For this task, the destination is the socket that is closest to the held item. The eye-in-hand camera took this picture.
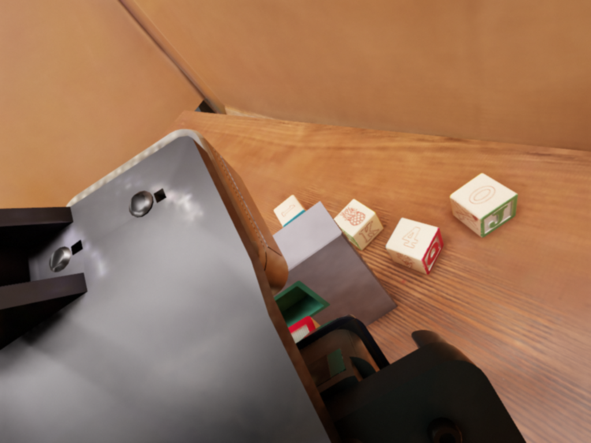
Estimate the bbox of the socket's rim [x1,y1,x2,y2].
[247, 285, 324, 334]
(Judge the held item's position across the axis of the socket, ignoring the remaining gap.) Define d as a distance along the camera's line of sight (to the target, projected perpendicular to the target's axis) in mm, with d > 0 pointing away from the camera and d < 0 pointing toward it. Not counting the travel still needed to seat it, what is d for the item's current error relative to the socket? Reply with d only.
-3
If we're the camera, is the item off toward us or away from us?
toward us
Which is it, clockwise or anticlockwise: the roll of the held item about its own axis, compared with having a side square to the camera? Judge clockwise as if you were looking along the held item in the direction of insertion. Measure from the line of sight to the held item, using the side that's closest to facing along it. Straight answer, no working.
anticlockwise
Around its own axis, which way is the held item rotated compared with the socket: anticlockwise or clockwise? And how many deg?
clockwise, 4 degrees
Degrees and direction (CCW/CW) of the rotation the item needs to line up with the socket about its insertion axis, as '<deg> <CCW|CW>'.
4 CCW
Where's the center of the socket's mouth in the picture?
[288, 312]
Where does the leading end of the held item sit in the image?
[298, 338]
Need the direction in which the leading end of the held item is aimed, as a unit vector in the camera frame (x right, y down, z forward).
[-0.32, -0.59, 0.74]
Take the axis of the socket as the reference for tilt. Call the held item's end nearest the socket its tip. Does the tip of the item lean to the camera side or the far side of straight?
It leans to the far side, by 3°.
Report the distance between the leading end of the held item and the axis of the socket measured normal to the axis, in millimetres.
3 mm
